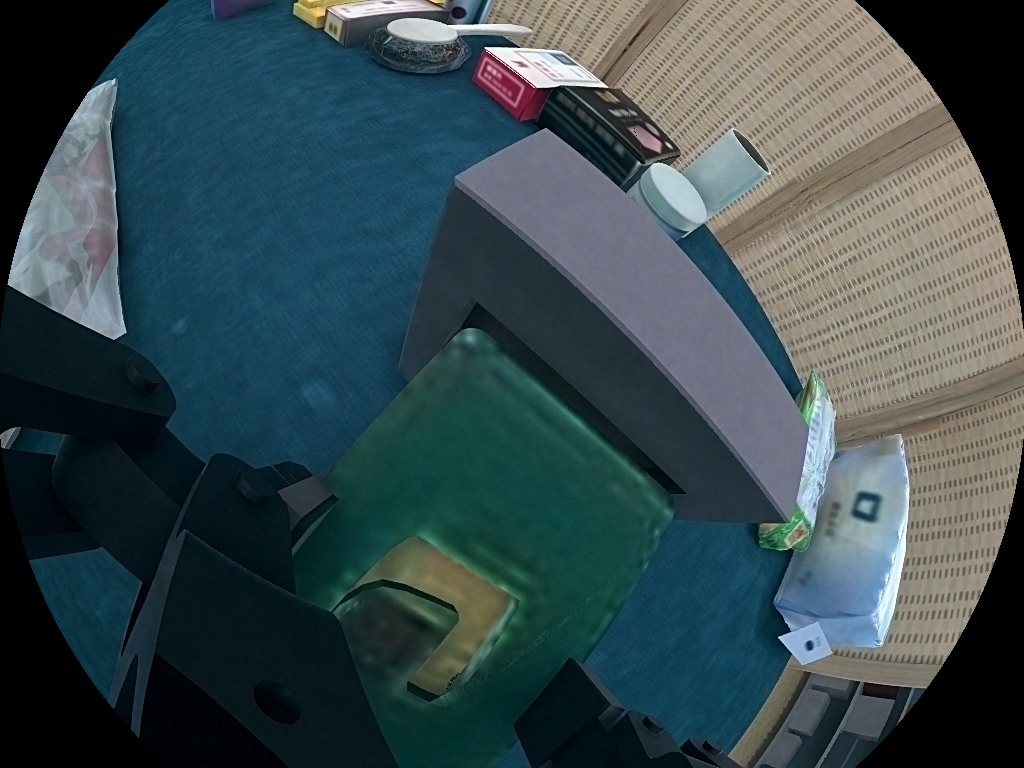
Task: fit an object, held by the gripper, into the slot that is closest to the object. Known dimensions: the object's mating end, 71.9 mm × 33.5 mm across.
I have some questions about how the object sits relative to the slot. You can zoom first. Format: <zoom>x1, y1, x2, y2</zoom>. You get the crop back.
<zoom>270, 168, 870, 768</zoom>
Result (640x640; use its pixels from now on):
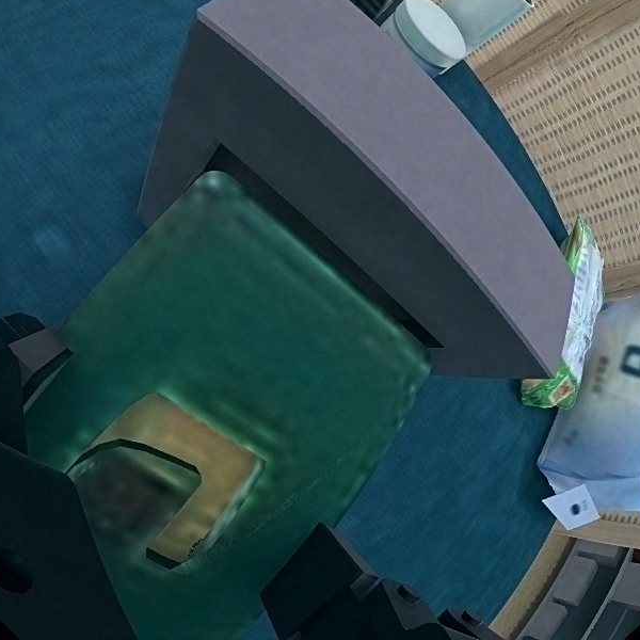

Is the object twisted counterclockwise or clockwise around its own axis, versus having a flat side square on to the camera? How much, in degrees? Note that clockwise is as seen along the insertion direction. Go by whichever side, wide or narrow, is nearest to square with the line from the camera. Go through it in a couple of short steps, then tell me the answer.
Across its leading end, its midline runs from [201, 193] to [391, 352]
Square to the camera, that would run from [197, 211] to [414, 349]
So it's rolled about 19° clockwise
Answer: clockwise, 19°

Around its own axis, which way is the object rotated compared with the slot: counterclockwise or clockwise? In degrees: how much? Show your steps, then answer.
Across its leading end, its midline runs from [201, 193] to [391, 352]
Matched to the slot, that would run from [202, 192] to [390, 352]
So it's rolled about 1° counterclockwise
Answer: counterclockwise, 1°

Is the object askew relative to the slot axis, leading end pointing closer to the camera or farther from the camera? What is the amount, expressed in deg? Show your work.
If it were straight, the object would be seen about 68° from end-on
It's seen about 68° from end-on
Its tail end leans 68 - 68 = 0°
Answer: 0°

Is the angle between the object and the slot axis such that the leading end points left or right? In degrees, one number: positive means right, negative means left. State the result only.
0

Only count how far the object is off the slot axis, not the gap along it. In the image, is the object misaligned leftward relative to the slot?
No

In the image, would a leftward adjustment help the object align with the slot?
Yes
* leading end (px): [306, 281]
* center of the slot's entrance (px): [307, 268]
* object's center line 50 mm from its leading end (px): [190, 448]
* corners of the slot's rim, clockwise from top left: [214, 136], [445, 347], [361, 346], [181, 194]
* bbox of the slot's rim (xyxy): [181, 136, 445, 347]
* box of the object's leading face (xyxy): [188, 166, 434, 353]
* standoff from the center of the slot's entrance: 2.5 mm
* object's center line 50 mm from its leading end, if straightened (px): [190, 448]
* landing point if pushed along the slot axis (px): [310, 273]
